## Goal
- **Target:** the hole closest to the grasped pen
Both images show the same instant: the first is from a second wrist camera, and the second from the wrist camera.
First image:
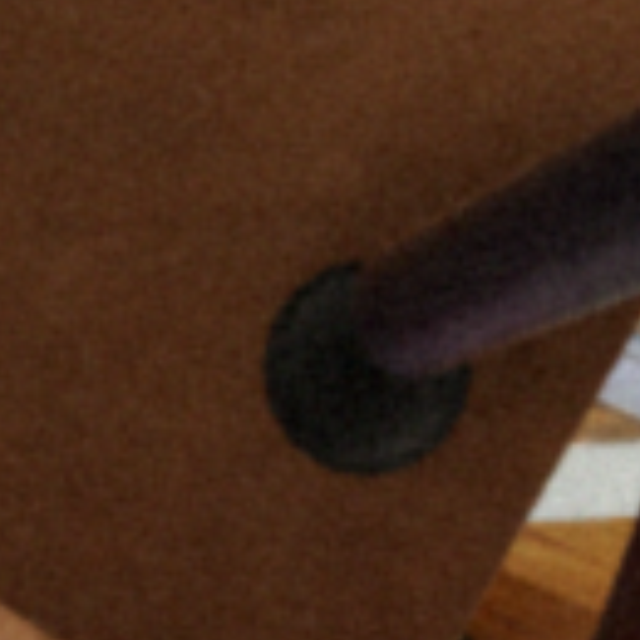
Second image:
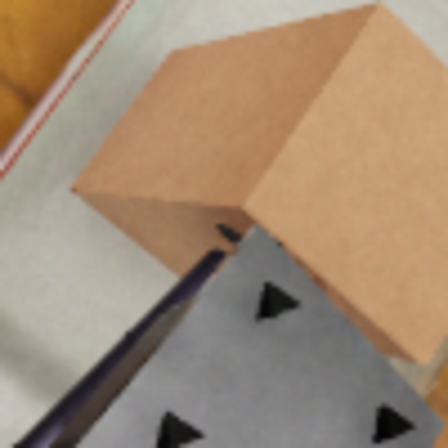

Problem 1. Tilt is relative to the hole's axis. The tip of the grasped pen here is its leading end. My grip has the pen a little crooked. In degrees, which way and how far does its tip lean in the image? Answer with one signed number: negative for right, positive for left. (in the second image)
-8°
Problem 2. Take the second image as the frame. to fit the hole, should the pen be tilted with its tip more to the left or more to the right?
left
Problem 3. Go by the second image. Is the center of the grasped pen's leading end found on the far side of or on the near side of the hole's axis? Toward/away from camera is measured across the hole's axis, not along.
Far side
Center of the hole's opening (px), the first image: [369, 365]
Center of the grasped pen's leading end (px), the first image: [402, 313]
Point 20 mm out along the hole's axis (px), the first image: [513, 257]
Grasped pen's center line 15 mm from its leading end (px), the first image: [556, 239]
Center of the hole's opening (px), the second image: [242, 243]
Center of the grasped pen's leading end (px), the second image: [228, 258]
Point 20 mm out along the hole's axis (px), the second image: [169, 344]
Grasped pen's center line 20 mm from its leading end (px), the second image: [142, 347]
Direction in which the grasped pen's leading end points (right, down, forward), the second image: [0.71, -0.70, 0.05]
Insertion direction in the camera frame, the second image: [0.60, -0.80, 0.09]
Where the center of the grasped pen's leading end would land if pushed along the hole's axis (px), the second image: [239, 244]
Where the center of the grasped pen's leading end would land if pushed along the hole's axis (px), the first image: [383, 328]
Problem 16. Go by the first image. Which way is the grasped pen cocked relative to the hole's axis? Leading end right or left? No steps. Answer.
Left
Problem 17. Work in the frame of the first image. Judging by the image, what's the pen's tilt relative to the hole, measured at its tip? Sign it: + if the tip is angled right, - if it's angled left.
-8°
